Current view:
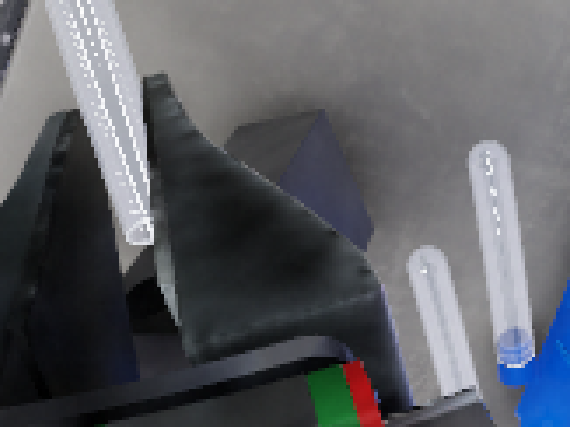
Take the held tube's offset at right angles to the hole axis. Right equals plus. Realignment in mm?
-6.6 mm

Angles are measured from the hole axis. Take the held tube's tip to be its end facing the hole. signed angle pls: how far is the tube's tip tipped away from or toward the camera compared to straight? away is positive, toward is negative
-3.1°

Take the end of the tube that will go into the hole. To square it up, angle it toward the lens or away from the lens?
Away from the lens

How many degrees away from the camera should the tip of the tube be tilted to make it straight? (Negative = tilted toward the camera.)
3.1°

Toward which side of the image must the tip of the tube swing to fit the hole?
Right

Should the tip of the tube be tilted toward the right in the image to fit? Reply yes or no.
yes
